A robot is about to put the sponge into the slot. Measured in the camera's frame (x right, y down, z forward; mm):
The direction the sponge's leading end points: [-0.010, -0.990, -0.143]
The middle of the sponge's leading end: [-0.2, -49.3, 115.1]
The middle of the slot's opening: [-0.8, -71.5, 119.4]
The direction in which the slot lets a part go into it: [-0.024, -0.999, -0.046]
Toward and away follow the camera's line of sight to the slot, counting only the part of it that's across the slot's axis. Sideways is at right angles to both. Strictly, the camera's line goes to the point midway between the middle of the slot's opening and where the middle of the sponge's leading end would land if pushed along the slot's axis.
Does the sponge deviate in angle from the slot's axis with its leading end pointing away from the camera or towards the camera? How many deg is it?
6 deg towards

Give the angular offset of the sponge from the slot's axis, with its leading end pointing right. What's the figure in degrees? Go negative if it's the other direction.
1

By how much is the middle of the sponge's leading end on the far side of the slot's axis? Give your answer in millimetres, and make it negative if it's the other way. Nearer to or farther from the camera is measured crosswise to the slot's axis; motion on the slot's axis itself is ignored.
-5.4
